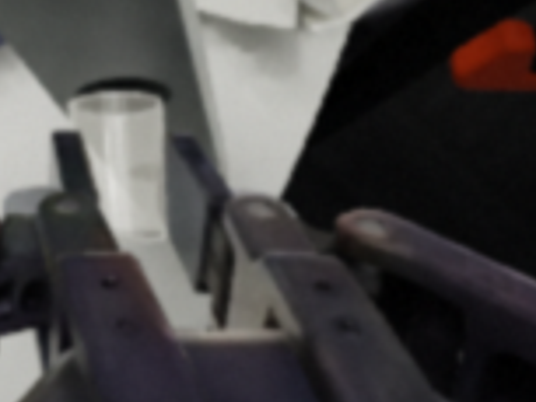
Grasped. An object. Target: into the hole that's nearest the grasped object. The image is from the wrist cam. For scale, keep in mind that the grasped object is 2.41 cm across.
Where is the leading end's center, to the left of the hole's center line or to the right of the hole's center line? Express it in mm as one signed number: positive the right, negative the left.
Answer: -2.1

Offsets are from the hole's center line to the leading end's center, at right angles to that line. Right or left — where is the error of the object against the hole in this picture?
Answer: Left

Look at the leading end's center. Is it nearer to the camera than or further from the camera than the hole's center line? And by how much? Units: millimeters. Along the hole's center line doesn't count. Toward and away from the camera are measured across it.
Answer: Hard to tell from this view: probably between 5.0 mm nearer and 6.0 mm further. A closer look or another angle would help.

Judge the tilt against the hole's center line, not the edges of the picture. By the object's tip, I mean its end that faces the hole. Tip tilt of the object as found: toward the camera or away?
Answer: As found, the tip is tilted 6.0° toward the camera.

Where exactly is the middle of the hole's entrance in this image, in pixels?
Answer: (122, 96)

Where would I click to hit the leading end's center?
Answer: (114, 103)

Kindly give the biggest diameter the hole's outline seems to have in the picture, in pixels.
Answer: 98 px

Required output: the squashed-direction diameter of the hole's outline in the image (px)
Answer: 36 px

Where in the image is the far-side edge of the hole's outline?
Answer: (123, 113)

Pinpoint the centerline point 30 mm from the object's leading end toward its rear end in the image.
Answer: (120, 221)

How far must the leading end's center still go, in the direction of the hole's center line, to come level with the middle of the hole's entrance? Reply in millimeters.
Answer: 2.0 mm

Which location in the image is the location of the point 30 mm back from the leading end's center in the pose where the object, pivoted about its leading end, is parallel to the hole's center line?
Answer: (120, 219)

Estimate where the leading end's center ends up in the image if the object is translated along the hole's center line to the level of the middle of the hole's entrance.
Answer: (114, 96)

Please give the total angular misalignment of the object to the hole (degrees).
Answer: 6.0 degrees
